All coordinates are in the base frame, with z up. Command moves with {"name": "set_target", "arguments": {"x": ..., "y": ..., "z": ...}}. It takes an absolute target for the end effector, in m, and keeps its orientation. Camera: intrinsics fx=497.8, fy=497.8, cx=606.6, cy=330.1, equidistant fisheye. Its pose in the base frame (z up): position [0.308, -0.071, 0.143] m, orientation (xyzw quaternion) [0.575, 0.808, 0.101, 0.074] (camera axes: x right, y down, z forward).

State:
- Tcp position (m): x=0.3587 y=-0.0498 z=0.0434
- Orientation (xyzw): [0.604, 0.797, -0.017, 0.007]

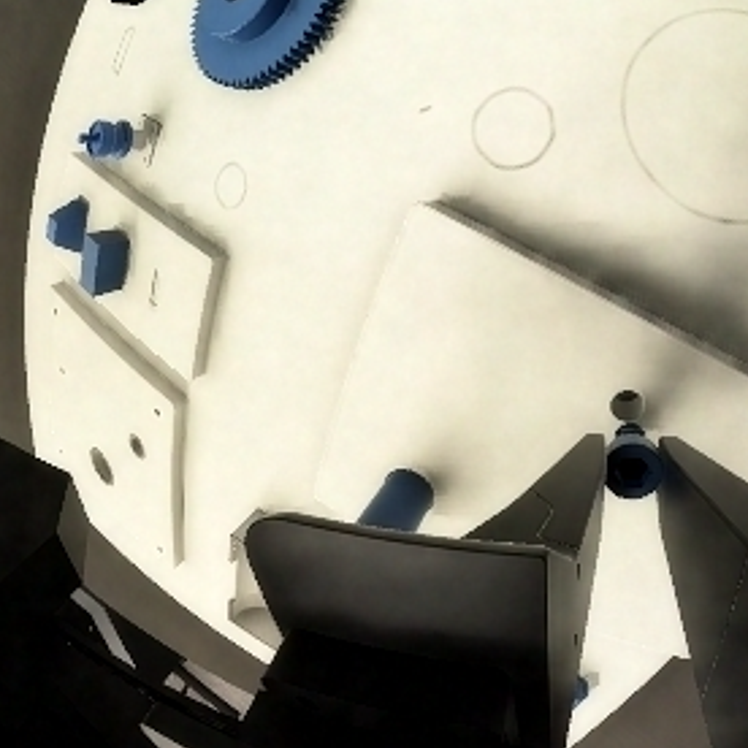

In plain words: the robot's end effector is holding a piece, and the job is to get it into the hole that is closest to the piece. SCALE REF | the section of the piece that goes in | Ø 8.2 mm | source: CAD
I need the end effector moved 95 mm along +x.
{"name": "set_target", "arguments": {"x": 0.4537, "y": -0.0498, "z": 0.0434}}
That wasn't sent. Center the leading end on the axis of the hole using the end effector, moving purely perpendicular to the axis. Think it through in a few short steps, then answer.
Now at x=0.3587 y=-0.0498 z=0.0434
Move by x=-0.0061 y=-0.0026 z=0.0000
x: 0.3587 - 0.0061 = 0.3526
y: -0.0498 - 0.0026 = -0.0524
z: 0.0434 + 0.0000 = 0.0434
Final answer: {"name": "set_target", "arguments": {"x": 0.3526, "y": -0.0524, "z": 0.0434}}
